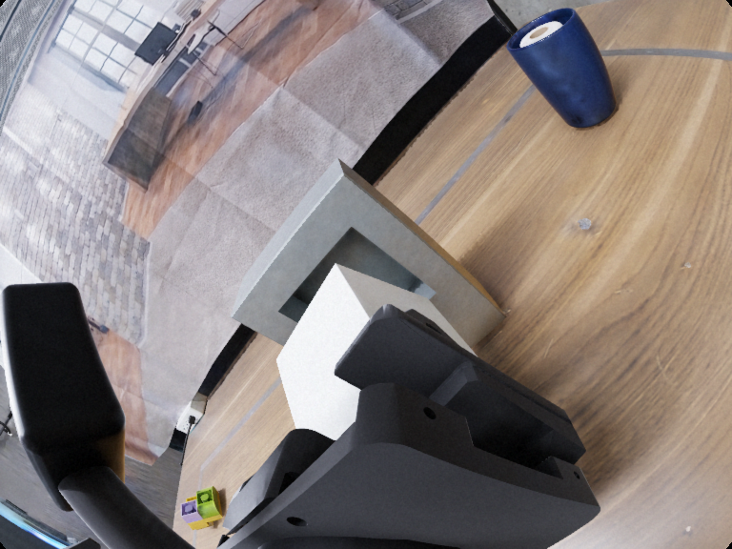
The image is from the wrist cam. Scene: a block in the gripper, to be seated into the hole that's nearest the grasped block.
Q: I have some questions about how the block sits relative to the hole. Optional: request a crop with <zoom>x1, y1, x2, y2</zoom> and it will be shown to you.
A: <zoom>200, 110, 530, 440</zoom>
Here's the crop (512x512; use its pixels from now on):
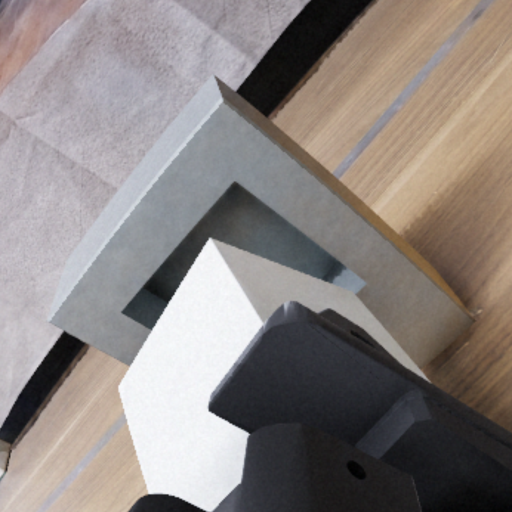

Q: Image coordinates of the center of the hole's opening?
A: (246, 298)

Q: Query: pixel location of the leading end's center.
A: (239, 339)

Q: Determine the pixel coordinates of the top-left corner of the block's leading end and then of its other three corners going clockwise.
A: (209, 237), (352, 291), (260, 407), (117, 387)

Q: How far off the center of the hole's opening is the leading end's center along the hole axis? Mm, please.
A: 23.6 mm

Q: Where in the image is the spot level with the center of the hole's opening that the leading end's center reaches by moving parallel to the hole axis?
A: (232, 300)

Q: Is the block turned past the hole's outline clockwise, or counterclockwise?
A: counterclockwise

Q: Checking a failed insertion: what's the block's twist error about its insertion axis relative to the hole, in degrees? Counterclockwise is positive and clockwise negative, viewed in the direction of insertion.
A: 8°

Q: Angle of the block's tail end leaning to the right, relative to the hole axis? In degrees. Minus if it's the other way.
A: 14

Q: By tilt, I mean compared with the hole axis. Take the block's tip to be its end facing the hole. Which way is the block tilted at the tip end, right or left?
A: Left

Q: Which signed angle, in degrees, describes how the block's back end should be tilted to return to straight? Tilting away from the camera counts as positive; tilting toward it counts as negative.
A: -7°
